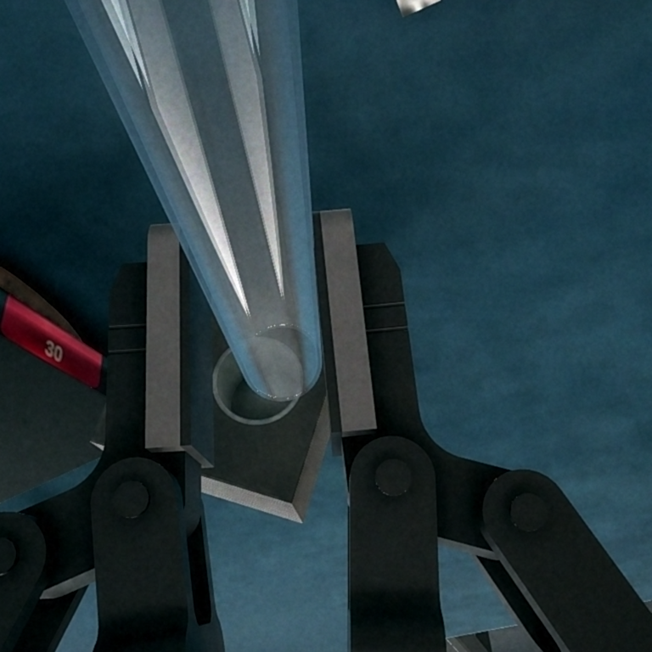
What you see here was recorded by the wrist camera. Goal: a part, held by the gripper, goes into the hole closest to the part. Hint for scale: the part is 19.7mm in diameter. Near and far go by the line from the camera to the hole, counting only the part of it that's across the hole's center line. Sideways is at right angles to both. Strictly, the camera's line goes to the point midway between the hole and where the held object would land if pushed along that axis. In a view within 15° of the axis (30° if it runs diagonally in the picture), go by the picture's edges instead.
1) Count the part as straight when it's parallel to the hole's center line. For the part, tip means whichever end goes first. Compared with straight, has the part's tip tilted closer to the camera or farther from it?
Farther from the camera.
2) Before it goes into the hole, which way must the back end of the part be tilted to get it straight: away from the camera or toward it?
The back end must be tilted 3.7° away from the camera.
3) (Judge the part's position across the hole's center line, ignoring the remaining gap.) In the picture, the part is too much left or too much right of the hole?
Too much right
